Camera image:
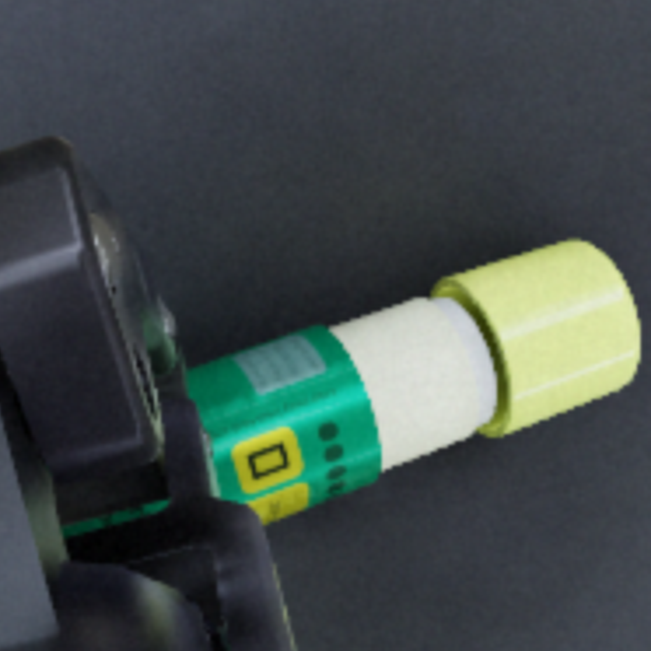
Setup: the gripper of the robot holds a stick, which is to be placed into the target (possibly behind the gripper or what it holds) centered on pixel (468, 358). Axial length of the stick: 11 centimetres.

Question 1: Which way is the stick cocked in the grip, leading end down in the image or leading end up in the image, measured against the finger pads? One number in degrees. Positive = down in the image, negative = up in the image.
1

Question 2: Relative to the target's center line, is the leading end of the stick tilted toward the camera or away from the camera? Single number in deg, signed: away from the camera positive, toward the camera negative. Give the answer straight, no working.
1
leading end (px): x=462, y=360
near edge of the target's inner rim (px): x=498, y=348
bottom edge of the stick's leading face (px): x=485, y=423
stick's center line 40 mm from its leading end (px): x=266, y=432
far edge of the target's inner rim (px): x=441, y=368

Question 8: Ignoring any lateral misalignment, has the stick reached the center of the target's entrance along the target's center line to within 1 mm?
yes
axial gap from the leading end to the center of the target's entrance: 0.4 mm
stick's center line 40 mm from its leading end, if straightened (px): x=264, y=429
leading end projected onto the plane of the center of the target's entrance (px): x=464, y=359
